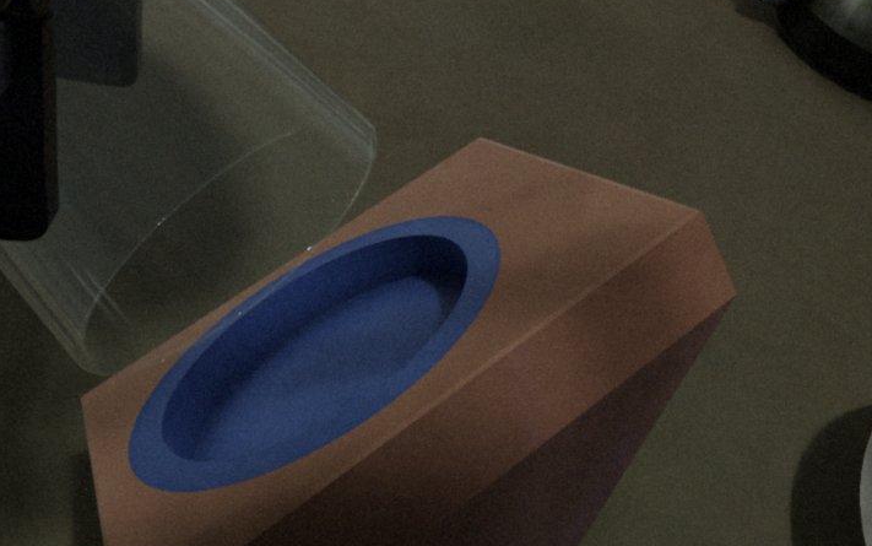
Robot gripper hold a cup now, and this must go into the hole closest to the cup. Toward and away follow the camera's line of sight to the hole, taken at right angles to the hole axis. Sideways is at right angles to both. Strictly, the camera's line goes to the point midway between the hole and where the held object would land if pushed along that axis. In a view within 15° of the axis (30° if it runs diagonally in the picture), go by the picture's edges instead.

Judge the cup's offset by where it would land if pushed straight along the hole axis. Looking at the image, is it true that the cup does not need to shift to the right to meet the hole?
No
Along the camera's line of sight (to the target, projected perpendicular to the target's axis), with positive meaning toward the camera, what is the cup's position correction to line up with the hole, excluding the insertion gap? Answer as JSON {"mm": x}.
{"mm": -2}
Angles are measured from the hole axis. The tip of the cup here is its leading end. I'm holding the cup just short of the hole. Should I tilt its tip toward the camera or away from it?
Toward the camera.
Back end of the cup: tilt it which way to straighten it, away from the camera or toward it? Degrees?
Away from the camera, 4°
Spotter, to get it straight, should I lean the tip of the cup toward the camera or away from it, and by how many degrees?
Toward the camera, 4°
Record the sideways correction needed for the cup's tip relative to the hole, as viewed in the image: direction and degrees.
Left, 7°
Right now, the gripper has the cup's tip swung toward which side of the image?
Right
